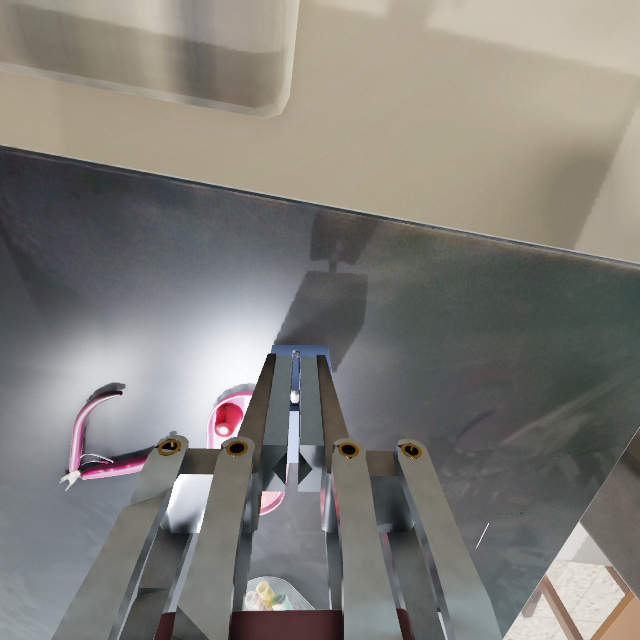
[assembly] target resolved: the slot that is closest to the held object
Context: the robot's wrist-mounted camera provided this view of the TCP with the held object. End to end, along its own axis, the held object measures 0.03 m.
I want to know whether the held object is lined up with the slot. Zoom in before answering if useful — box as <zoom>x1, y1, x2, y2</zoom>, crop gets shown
<zoom>240, 330, 340, 430</zoom>
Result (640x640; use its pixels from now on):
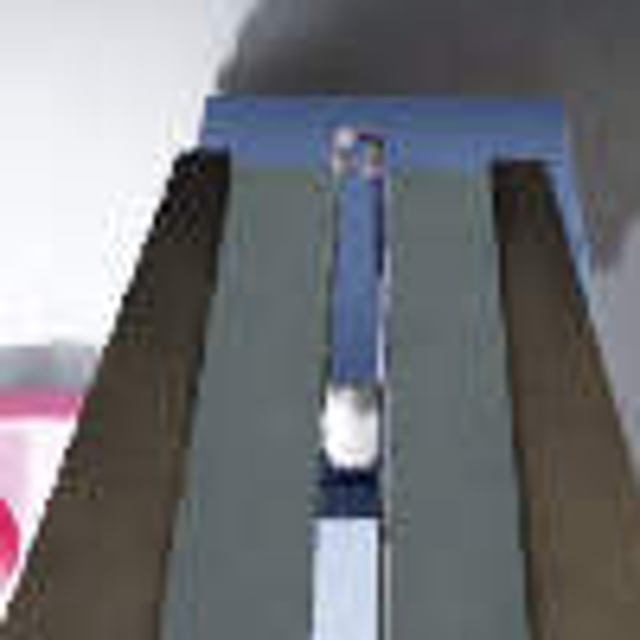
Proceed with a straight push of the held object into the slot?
Not yet. Move the held object 2 mm farther from the camera. Then push it straight in.
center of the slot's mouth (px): (356, 480)
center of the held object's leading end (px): (352, 466)
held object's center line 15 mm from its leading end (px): (355, 299)
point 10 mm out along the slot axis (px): (357, 374)
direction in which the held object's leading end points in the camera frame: [-0.04, 0.94, 0.35]
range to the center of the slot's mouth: 18.0 cm
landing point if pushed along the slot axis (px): (352, 492)
